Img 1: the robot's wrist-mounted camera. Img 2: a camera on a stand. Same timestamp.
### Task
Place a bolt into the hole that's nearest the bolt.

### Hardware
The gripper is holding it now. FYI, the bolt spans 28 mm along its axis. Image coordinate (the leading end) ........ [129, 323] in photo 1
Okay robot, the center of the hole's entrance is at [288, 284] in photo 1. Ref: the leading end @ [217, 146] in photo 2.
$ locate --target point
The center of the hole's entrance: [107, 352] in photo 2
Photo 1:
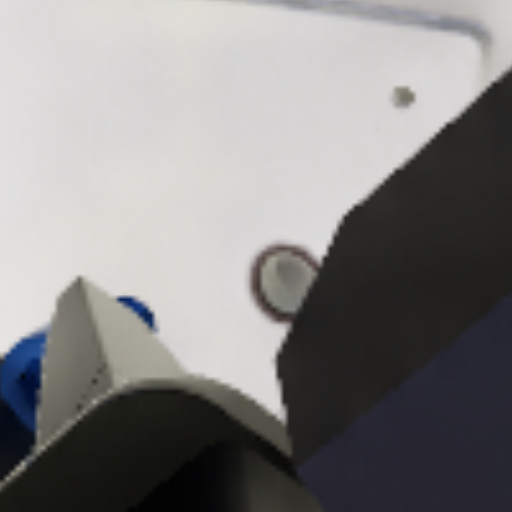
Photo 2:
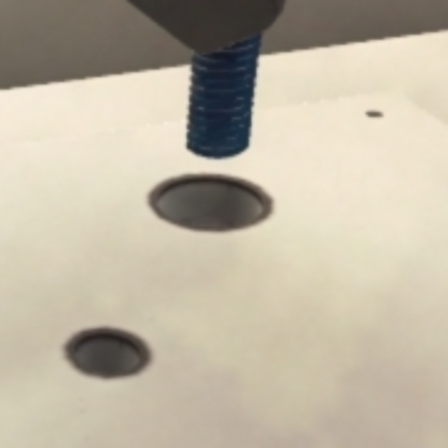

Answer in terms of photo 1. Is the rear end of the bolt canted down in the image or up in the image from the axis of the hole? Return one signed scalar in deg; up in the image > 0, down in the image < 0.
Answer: 1
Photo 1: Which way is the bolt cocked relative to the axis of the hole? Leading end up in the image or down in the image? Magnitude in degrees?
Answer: Down, 1 degree
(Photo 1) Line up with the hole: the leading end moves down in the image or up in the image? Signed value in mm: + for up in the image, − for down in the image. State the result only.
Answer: -1.0
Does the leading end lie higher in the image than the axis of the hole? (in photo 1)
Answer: Yes
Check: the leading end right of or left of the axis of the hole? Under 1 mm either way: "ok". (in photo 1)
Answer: Left
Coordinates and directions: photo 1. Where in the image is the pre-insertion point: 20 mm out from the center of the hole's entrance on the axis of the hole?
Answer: [251, 322]
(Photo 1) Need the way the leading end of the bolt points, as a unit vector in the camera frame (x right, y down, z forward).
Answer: [0.42, -0.22, 0.88]
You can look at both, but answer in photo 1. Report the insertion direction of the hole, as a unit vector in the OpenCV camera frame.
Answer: [0.41, -0.24, 0.88]
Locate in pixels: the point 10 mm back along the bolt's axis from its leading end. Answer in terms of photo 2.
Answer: [225, 73]
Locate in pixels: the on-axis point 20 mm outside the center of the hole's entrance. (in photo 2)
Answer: [110, 230]
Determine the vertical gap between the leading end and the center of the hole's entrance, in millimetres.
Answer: 30.1 mm
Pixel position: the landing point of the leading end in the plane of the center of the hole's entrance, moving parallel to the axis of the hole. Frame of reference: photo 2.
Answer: [200, 336]
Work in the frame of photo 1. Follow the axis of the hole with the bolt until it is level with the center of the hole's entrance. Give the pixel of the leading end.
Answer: [197, 267]
